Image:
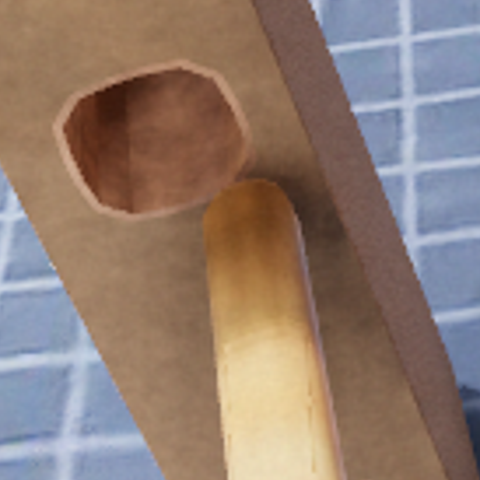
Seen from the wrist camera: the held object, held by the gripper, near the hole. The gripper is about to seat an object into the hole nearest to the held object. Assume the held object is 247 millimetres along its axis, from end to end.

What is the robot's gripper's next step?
Swing the object's back end 9 degrees away from the camera, pivoting on its leading end. Shift the object 6.5 mm left and 5.8 mm towards the camera. Then guide it straight in.
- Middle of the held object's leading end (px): (249, 208)
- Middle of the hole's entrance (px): (155, 142)
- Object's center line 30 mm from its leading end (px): (284, 460)
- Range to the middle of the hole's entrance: 15.3 cm
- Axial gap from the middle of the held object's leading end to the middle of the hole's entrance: 1.9 mm
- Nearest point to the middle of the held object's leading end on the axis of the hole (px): (157, 158)
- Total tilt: 9 degrees
